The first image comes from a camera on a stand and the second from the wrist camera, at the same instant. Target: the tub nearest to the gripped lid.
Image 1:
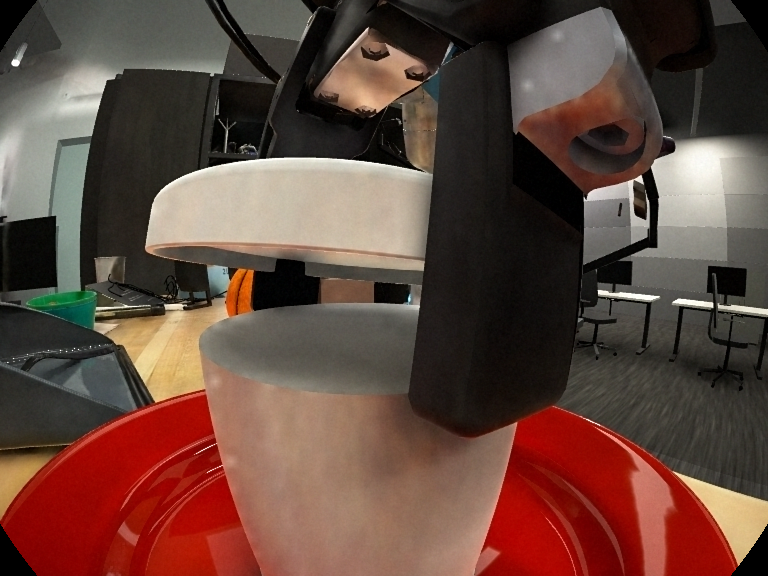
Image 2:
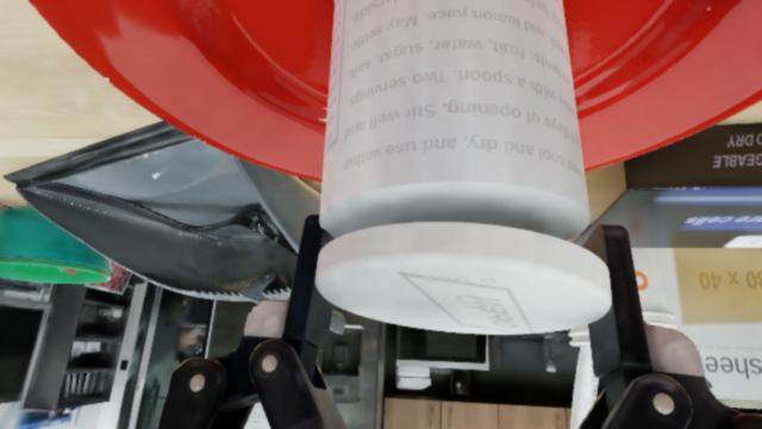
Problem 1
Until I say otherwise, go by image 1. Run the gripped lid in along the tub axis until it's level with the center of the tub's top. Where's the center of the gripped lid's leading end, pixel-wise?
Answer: (343, 330)

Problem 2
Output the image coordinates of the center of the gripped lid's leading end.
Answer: (343, 274)

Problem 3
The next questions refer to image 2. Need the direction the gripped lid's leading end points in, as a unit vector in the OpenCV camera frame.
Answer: [0.11, -0.90, 0.41]

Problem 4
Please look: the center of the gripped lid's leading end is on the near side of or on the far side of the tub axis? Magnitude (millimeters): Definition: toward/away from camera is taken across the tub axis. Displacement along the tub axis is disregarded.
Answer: far side, 6.0 mm

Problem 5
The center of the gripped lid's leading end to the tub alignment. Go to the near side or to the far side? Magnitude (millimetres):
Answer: near side, 6.0 mm

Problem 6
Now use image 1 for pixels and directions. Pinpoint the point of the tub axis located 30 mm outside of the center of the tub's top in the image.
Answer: (365, 194)

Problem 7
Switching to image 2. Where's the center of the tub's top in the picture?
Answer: (448, 231)

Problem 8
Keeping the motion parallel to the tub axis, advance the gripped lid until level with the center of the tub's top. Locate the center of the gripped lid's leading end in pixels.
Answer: (454, 236)

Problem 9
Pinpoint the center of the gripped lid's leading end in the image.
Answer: (455, 276)

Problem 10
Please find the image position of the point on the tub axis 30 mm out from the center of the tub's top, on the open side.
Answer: (450, 340)

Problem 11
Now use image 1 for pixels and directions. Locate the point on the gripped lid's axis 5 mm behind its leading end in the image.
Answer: (346, 251)

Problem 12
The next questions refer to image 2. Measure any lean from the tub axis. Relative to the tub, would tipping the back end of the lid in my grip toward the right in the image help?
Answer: Yes

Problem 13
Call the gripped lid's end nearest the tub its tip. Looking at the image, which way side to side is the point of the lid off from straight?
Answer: Right

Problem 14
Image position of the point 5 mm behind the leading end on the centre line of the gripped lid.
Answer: (454, 293)

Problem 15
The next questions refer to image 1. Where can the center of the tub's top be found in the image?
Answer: (363, 325)

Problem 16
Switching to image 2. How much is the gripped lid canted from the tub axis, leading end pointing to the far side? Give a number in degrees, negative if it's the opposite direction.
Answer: 7

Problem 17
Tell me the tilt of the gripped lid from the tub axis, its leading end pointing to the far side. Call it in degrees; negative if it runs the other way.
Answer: 7

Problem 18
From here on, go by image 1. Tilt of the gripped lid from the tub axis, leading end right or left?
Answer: left
